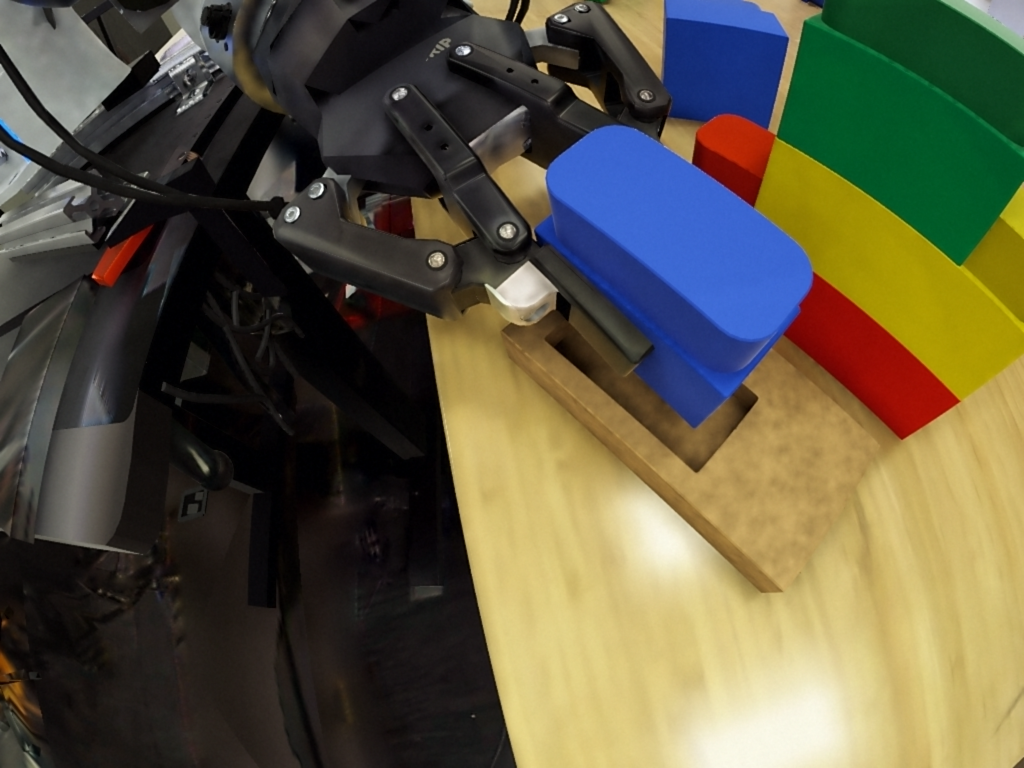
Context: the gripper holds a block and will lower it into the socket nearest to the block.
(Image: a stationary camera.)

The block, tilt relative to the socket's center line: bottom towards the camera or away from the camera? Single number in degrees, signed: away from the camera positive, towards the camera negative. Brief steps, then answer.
If it were straight, the block would be seen about 33° from end-on
It's seen about 24° from end-on
Its top leans 33 - 24 = 9° towards the camera, so its bottom points away from the camera
Answer: 9
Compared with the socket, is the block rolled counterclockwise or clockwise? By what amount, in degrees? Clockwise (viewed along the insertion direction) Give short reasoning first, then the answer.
Across its bottom, its midline runs from (582, 264) to (727, 393)
Matched to the socket, that would run from (580, 265) to (729, 391)
So it's rolled about 1° clockwise
Answer: 1° clockwise
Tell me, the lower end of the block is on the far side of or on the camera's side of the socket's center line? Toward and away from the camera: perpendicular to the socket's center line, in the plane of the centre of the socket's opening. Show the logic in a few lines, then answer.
Bottom at (653, 324), socket at (651, 367)
Gap along the axis ≈ 6.3 mm
Pushed straight in, it lands at (651, 335)
Its miss has a component of 31.2 px away from the camera
Scale that way ≈ 2.71 px/mm
Offset = 31.2 / 2.71 = 11.5 mm
Answer: far side
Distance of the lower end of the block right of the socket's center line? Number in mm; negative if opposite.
-2.5
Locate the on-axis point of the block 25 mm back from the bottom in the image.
(662, 288)
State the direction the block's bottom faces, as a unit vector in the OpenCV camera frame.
[0.19, 0.27, 0.95]
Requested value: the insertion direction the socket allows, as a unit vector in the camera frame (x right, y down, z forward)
[0.15, 0.42, 0.90]
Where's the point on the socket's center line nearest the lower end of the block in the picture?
(654, 358)
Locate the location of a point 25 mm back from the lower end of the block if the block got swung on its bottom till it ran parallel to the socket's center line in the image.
(663, 276)
